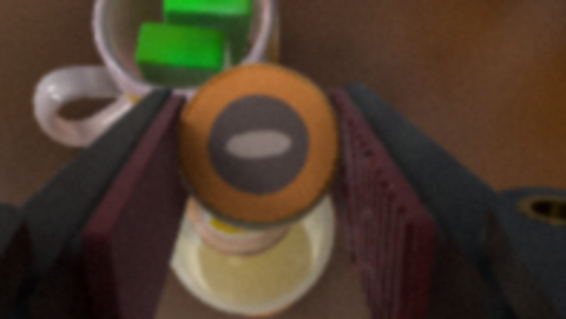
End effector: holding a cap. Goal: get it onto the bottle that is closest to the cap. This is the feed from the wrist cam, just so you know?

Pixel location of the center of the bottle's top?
[241, 197]
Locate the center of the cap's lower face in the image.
[259, 156]
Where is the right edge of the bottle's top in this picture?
[296, 197]
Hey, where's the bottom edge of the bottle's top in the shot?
[240, 252]
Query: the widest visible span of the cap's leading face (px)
153 px
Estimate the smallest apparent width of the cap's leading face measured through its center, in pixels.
151 px
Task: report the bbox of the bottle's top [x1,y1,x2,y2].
[186, 145, 295, 251]
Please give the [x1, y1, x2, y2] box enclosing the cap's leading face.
[183, 81, 335, 232]
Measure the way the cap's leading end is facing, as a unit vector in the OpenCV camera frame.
[0.01, 0.06, 1.00]
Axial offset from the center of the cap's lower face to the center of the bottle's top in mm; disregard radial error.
Hard to tell from nearly end-on: roughly 46 to 64 mm. A side view would settle it.
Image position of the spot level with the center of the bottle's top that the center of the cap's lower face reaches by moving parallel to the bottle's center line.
[263, 206]
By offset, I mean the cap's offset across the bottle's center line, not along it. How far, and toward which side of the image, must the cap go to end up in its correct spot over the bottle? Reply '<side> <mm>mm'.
left 6.8mm
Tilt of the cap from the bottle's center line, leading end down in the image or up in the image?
Up
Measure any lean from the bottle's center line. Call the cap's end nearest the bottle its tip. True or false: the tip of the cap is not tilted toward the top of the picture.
False
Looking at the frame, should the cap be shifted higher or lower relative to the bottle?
Higher
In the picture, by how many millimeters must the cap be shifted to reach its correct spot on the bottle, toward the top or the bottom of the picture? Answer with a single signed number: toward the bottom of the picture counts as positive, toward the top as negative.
-2.7 mm
